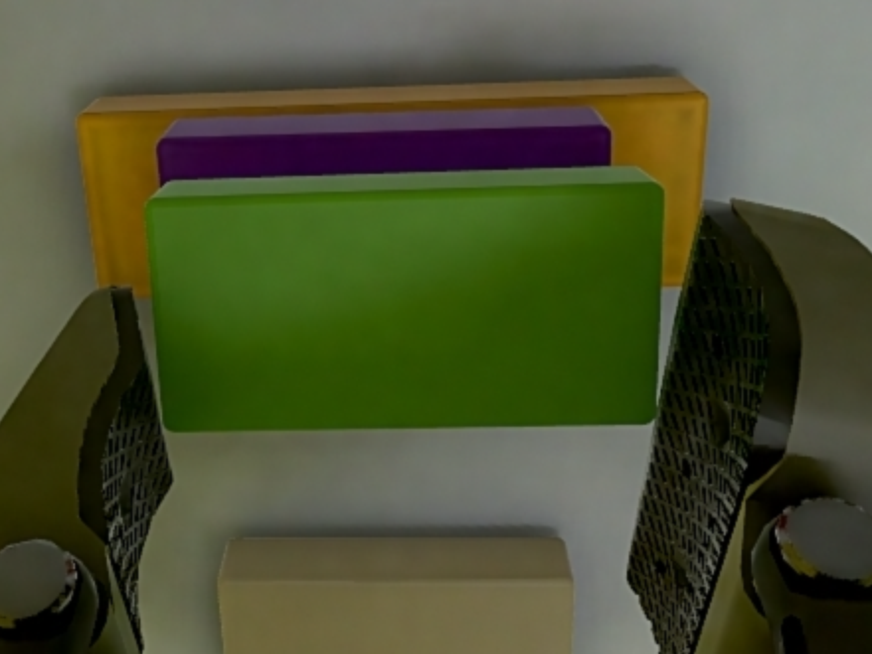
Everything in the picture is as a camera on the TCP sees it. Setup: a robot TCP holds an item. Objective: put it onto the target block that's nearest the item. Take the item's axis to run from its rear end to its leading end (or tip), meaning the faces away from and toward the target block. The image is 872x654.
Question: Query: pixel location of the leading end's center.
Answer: [401, 285]

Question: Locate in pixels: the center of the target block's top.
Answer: [382, 239]

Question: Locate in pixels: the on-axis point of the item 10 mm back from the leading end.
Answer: [403, 308]

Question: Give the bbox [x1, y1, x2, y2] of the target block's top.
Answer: [150, 124, 616, 344]

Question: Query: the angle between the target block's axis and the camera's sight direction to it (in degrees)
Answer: 20

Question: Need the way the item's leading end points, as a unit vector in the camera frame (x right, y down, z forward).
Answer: [0.06, -0.26, 0.96]

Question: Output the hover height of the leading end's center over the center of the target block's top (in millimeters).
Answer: 8

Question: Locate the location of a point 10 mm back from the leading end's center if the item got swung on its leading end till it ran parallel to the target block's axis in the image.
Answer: [402, 316]

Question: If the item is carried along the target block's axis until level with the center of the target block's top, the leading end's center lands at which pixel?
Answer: [401, 262]

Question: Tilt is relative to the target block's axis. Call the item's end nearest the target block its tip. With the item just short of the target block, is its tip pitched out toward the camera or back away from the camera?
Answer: Back away from the camera

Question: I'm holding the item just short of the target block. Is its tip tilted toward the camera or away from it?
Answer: Away from the camera.

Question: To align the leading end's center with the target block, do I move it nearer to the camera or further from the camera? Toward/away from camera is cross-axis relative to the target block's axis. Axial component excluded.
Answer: Nearer

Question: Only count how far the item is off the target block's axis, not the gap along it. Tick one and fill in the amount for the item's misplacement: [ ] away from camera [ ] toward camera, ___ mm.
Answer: Away from camera, 3 mm
